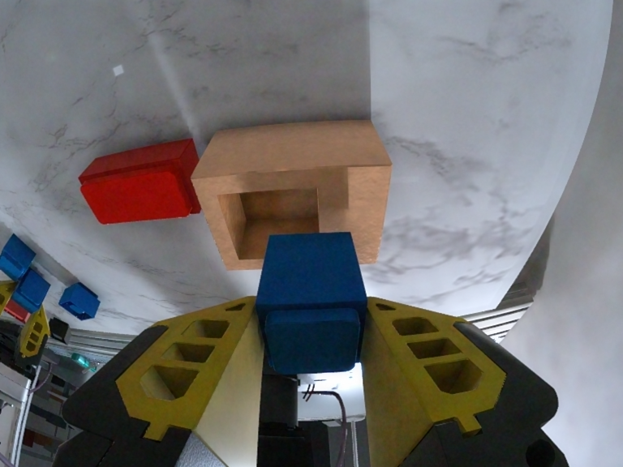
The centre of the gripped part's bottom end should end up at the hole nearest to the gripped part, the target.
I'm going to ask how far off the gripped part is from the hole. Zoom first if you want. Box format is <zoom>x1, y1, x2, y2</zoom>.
<zoom>170, 140, 480, 450</zoom>
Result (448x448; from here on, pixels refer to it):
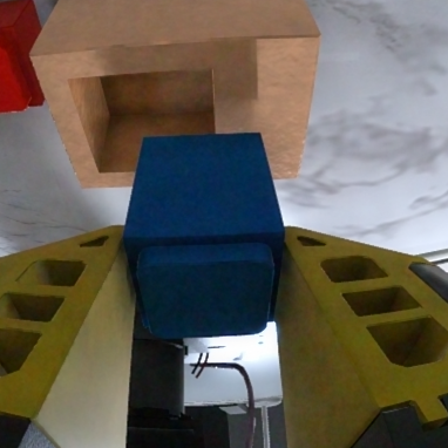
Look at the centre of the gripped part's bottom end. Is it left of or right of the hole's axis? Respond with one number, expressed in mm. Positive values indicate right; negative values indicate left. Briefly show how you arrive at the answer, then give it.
Leading end at (203,181), hole at (148,127)
Gap along the axis ≈ 7.1 mm
Pushed straight in, it lands at (203,163)
Its miss has a component of 56.1 px right
Scale that way ≈ 3.53 px/mm
Offset = 56.1 / 3.53 = 15.9 mm
Final answer: 15.9
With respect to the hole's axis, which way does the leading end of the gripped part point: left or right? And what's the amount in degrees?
Right, 1°
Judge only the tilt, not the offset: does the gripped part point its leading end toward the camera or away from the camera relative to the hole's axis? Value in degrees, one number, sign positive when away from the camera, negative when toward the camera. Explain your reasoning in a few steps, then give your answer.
If it were straight, the gripped part would be seen about 51° from end-on
It's seen about 37° from end-on
Its back end leans 51 - 37 = 14° toward the camera, so its leading end points away from the camera
Final answer: 14
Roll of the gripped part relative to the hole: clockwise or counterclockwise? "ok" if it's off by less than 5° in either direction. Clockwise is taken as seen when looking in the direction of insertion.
ok
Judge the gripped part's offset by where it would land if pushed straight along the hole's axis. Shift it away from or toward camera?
Toward
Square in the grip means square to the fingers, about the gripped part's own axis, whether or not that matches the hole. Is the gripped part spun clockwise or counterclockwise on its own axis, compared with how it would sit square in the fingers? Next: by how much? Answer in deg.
Counterclockwise, 2°
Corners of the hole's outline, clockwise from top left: (66,78), (213,68), (217,167), (98,173)
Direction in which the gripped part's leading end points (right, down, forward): [-0.01, -0.50, 0.86]
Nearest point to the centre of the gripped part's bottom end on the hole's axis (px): (146,146)
